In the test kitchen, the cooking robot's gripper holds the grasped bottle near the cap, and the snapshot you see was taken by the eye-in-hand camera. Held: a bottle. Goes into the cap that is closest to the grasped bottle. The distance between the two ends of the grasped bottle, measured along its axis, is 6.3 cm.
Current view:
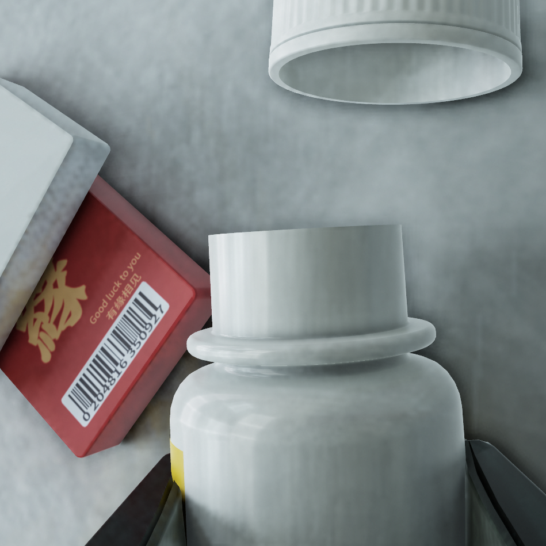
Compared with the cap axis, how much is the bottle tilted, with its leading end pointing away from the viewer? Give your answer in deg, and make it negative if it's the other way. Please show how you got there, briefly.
If it were straight, the bottle would be seen about 87° from end-on
It's seen about 89° from end-on
Its back end leans 89 - 87 = 2° away from the viewer, so its leading end points toward the viewer
=> -2
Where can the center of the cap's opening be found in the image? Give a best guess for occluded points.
(392, 77)
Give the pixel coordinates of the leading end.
(304, 230)
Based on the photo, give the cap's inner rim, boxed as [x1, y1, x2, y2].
[278, 42, 510, 102]
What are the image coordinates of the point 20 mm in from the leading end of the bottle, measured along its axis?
(313, 387)
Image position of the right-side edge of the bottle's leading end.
(401, 224)
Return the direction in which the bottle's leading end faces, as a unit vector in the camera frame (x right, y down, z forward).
[-0.05, -0.99, 0.09]
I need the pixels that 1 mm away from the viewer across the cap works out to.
2.0
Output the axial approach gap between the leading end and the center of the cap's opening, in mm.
20.4
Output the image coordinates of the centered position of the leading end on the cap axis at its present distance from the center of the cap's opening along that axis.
(389, 232)
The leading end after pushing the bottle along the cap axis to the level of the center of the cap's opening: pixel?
(308, 76)
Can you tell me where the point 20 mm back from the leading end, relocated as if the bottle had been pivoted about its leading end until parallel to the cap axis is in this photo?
(299, 388)
